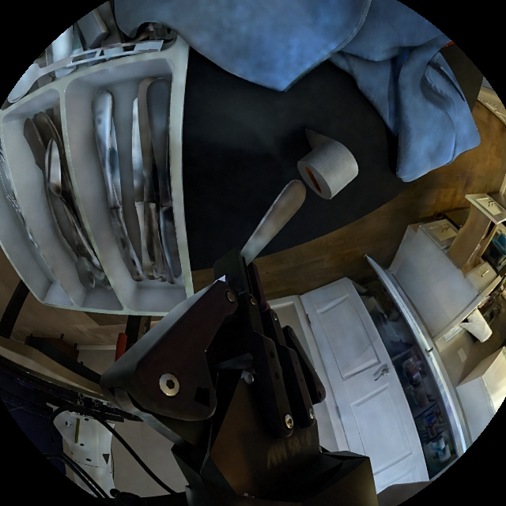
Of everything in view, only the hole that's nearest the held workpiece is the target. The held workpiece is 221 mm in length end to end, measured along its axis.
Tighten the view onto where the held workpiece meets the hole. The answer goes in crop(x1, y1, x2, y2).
crop(230, 150, 350, 270)
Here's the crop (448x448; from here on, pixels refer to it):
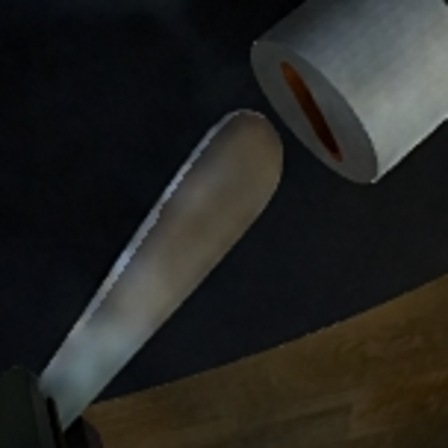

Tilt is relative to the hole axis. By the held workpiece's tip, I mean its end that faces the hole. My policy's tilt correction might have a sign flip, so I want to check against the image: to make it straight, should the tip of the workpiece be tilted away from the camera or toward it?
The tip should be tilted toward the camera.

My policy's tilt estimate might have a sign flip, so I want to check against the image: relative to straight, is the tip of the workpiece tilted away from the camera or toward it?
The tip is tilted away from the camera.

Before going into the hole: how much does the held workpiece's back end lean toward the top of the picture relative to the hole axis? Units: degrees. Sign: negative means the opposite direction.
-9.6

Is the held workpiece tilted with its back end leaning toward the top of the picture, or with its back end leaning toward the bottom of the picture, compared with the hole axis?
Down
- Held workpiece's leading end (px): (272, 127)
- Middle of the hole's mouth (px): (312, 113)
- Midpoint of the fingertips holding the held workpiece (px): (18, 425)
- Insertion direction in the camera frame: [0.75, -0.65, -0.11]
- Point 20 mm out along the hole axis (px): (241, 174)
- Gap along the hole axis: 8.8 mm
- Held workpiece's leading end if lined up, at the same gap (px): (281, 139)
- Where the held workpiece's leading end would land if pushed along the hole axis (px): (303, 101)
